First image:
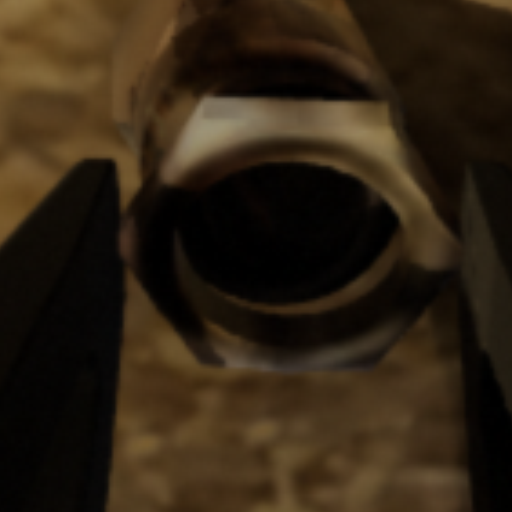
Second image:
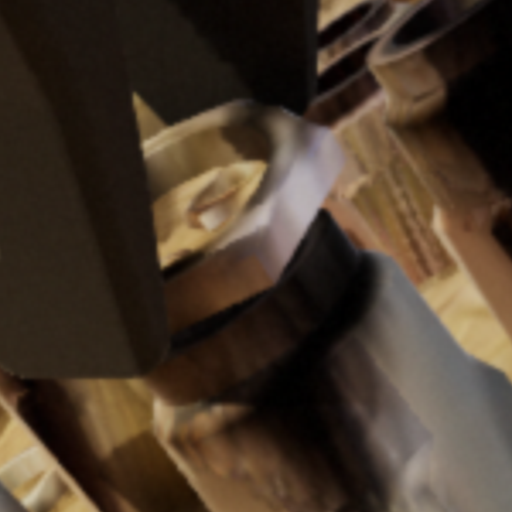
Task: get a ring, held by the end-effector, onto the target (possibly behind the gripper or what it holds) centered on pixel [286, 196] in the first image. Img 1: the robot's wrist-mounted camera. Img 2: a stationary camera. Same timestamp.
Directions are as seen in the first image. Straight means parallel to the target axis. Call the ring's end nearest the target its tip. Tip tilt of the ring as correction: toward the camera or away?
As correction, the tip should be tilted 10° away from the camera.

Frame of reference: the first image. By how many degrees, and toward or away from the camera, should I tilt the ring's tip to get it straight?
10 degrees, away from the camera.

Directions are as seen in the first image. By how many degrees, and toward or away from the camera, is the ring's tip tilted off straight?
10 degrees, toward the camera.

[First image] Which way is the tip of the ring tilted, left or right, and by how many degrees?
Right, 11 degrees
